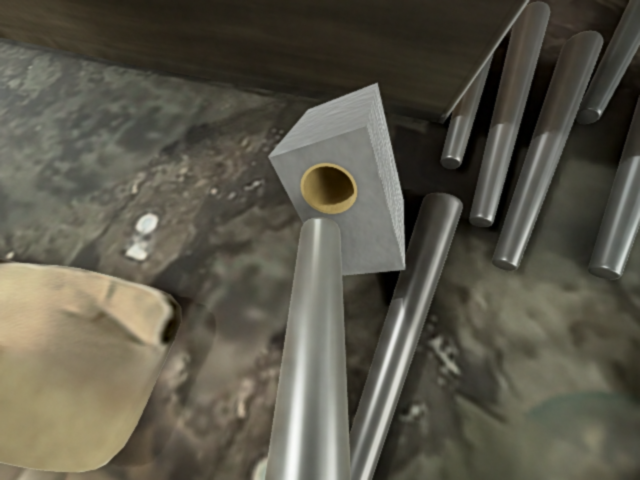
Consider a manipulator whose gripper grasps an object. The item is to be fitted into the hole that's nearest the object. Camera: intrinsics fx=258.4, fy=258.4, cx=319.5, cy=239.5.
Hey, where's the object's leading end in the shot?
(320, 228)
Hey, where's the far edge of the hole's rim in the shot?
(321, 209)
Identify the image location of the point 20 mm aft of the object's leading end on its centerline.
(317, 298)
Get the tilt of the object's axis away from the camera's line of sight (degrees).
50.6 deg
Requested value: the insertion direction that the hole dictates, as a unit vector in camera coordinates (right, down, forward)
[0.22, -0.66, 0.72]
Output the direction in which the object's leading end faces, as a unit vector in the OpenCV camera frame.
[0.04, -0.80, 0.60]
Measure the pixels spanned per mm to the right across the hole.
3.6
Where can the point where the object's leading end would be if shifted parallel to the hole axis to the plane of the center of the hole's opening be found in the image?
(327, 209)
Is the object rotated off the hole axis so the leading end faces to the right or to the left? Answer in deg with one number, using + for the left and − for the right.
12.6
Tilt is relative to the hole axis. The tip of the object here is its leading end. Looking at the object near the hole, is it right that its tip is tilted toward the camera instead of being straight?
Yes
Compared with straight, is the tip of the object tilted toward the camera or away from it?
The tip is tilted 7.7° toward the camera.
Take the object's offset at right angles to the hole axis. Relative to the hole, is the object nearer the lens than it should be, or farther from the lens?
Farther
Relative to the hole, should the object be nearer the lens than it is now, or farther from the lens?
Nearer
